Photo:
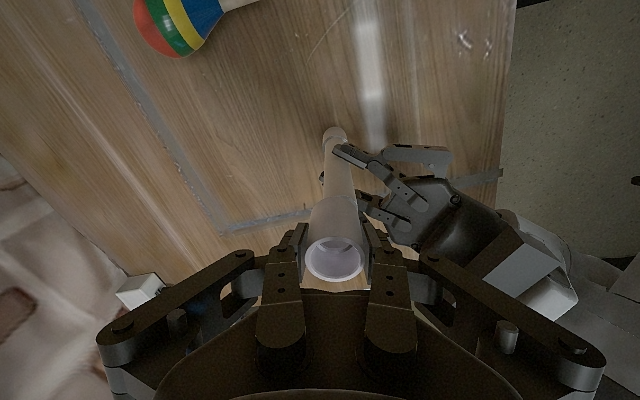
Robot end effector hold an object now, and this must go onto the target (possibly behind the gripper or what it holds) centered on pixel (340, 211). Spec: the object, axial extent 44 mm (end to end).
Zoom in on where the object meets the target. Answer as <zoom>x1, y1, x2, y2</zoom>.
<zoom>270, 160, 380, 270</zoom>
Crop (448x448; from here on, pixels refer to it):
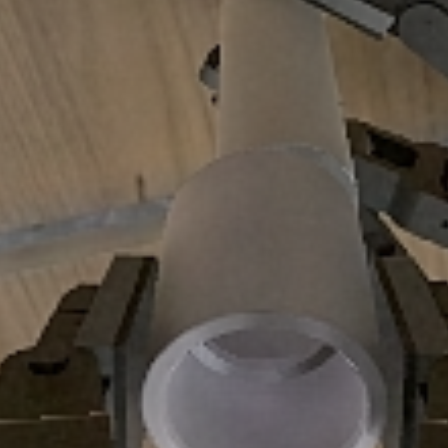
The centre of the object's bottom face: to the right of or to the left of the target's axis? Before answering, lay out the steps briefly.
Leading end at (262, 233), target at (285, 208)
Gap along the axis ≈ 10.2 mm
Pushed straight on, it lands at (261, 201)
Its miss has a component of 24.1 px left
Scale that way ≈ 5.44 px/mm
Offset = 24.1 / 5.44 = 4.4 mm
=> Left
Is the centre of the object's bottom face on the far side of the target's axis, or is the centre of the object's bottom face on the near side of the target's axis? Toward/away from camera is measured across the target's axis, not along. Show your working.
Leading end at (262, 233), target at (285, 208)
Gap along the axis ≈ 10.2 mm
Pushed straight on, it lands at (261, 201)
Its miss has a component of 8.0 px to the near side
Scale that way ≈ 4.54 px/mm
Offset = 8.0 / 4.54 = 1.8 mm
=> Near side
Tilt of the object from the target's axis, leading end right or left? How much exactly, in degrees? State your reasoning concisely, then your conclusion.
Leading end at (262, 233)
30 mm back along its center line: (263, 344)
If it were straight, that would be at (265, 349)
The difference has a component of 2.1 px left
At about 6.75 px/mm, that's 2.1 / 6.75 = 0.3 mm
Its tail end leans asin(0.3 / 30) = 1° that way, so its leading end points right
=> 1° right
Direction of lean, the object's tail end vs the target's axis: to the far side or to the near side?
Near side
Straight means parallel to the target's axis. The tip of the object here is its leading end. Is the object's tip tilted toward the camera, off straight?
No.
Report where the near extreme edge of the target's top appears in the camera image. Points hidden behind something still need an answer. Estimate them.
(283, 144)
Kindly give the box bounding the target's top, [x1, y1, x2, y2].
[213, 145, 357, 266]
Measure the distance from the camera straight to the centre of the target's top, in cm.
18.0 cm
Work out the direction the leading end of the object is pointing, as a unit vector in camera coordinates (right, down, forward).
[0.05, -0.49, 0.87]
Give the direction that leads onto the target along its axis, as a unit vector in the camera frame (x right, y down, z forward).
[0.03, -0.51, 0.86]
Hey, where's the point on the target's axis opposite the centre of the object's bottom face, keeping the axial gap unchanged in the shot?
(287, 240)
